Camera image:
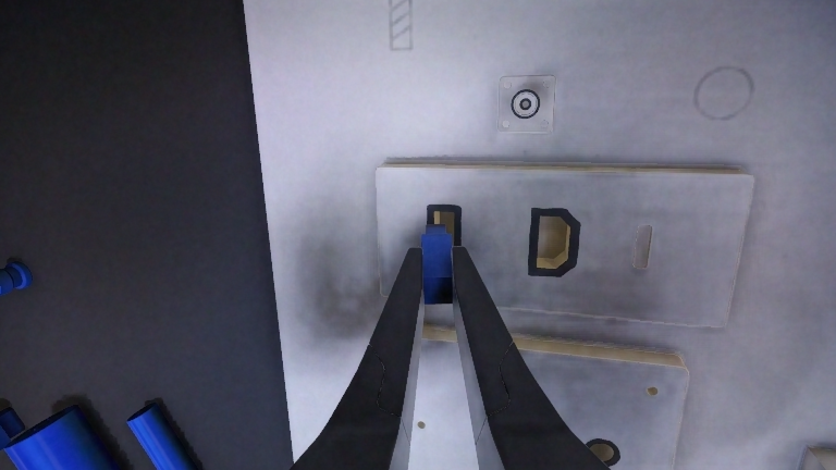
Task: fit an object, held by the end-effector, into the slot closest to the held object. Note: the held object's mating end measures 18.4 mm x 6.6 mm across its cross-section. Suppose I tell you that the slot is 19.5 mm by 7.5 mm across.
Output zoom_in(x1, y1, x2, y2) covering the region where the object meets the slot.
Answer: zoom_in(380, 180, 530, 330)
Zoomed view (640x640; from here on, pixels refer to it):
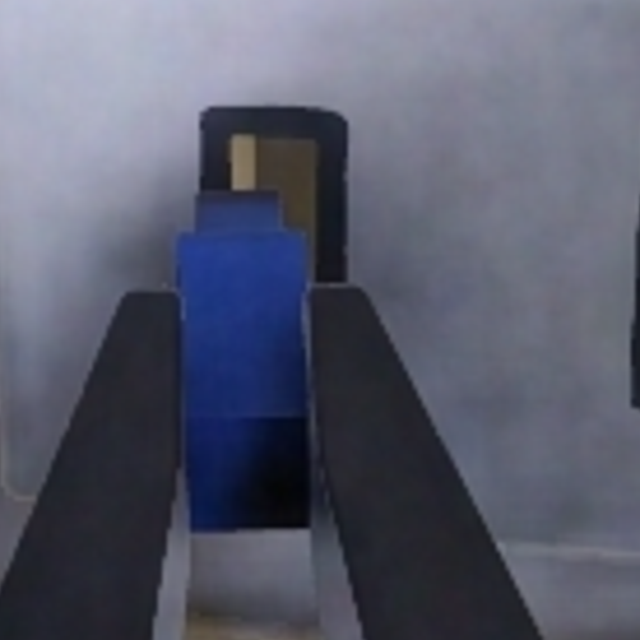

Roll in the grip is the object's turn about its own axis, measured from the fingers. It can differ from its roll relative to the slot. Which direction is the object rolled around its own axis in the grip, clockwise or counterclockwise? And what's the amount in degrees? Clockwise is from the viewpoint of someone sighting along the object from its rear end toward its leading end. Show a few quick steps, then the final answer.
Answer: Across its leading end, its midline runs from [199, 290] to [280, 288]
Square in the fingers, that would run from [199, 290] to [280, 288]
So it's rolled about 0°
So: 0°

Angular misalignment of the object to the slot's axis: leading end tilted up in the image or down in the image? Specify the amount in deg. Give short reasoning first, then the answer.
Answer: Leading end at [240, 289]
20 mm back along its center line: [247, 429]
If it were straight, that would be at [184, 372]
The difference has a component of 55.9 px down in the image
At about 12.96 px/mm, that's 55.9 / 12.96 = 4.3 mm
Its rear end leans asin(4.3 / 20) = 12° that way, so its leading end points up in the image
So: up, 12°

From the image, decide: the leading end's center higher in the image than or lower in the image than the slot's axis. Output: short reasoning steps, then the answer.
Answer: Leading end at [240, 289], slot at [272, 251]
Gap along the axis ≈ 3.3 mm
Pushed straight in, it lands at [248, 277]
Its miss has a component of 28.2 px down in the image
Scale that way ≈ 11.49 px/mm
Offset = 28.2 / 11.49 = 2.5 mm
So: lower

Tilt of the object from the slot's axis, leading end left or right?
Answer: left

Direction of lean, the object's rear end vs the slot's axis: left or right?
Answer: right
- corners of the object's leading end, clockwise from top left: [196, 190], [279, 188], [281, 382], [202, 385]
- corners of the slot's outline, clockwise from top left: [227, 134], [318, 138], [315, 364], [228, 358]
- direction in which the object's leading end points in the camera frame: [0.01, -0.48, 0.88]
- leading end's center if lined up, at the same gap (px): [264, 262]
